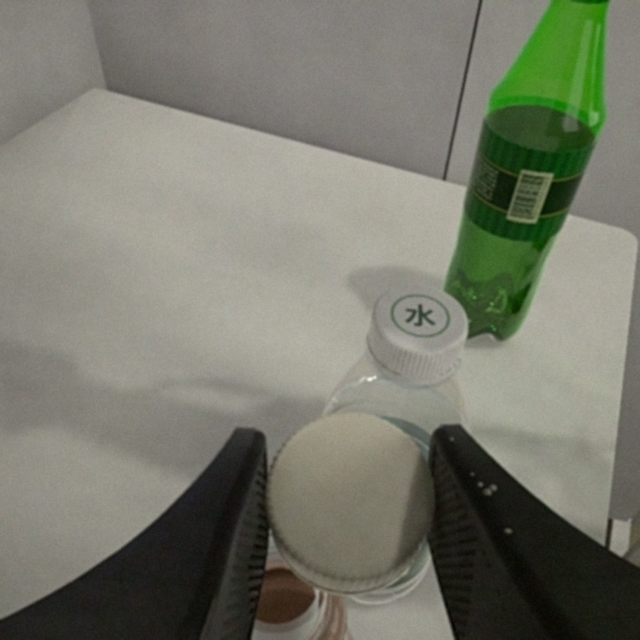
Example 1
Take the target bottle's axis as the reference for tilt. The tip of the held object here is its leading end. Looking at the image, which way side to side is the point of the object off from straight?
Right

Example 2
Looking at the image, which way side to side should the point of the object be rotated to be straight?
Left

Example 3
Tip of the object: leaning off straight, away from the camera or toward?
Away

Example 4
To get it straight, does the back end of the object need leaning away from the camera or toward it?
Away from the camera

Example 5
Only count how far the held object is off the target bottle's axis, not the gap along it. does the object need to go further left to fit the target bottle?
yes

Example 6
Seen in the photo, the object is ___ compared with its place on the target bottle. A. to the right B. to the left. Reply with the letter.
A
